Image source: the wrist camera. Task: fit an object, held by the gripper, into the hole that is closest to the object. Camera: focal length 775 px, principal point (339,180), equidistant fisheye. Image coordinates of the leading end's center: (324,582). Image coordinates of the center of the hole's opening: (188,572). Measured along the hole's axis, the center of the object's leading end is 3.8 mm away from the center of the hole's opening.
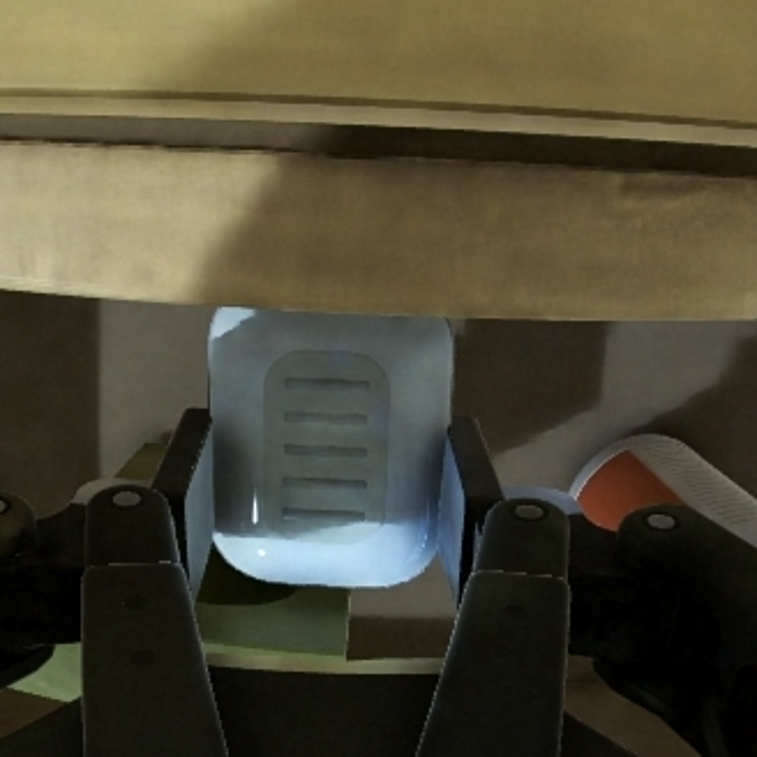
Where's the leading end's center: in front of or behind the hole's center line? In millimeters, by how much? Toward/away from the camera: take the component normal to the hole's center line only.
in front, 9 mm
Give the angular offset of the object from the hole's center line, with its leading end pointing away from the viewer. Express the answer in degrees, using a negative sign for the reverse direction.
-4
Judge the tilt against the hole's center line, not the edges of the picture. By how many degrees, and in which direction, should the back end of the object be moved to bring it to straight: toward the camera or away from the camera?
4°, toward the camera
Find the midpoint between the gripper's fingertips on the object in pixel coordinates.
(328,457)
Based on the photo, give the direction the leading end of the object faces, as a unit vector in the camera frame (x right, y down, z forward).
[-0.03, 1.00, -0.08]
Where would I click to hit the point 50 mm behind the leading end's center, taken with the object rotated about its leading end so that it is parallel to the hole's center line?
(337,338)
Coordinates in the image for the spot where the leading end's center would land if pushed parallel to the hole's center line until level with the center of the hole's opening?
(324,598)
